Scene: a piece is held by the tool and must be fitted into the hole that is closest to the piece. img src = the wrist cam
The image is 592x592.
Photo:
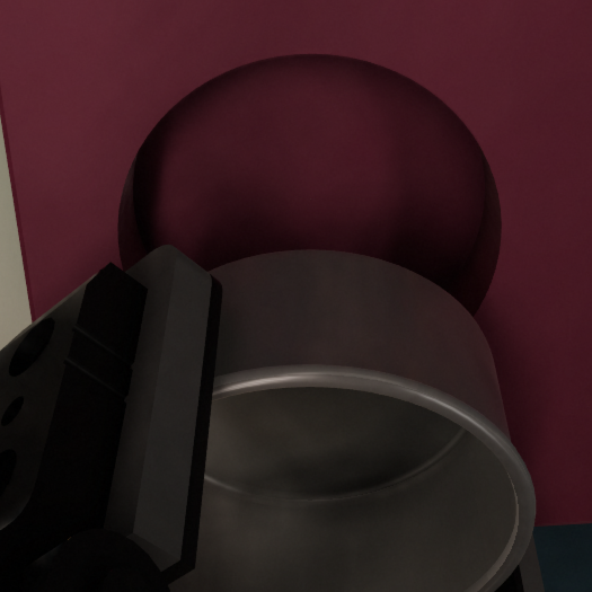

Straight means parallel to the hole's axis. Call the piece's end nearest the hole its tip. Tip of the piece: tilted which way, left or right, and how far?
1.6° to the right

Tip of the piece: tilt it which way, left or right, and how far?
1.6° to the left

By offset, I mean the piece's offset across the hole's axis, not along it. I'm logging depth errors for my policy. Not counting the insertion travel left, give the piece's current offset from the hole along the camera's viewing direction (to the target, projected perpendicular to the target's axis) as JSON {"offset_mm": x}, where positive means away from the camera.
{"offset_mm": 16.7}

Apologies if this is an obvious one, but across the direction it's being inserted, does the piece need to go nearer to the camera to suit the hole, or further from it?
nearer

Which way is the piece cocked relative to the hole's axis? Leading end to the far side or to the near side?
near side

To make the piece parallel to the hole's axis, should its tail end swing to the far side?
no

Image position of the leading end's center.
(311, 384)

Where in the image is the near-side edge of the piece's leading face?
(306, 244)

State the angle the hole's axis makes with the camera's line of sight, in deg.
25.4

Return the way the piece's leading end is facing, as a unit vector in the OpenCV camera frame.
[-0.03, -0.58, 0.81]

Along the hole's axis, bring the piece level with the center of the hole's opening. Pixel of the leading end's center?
(310, 351)
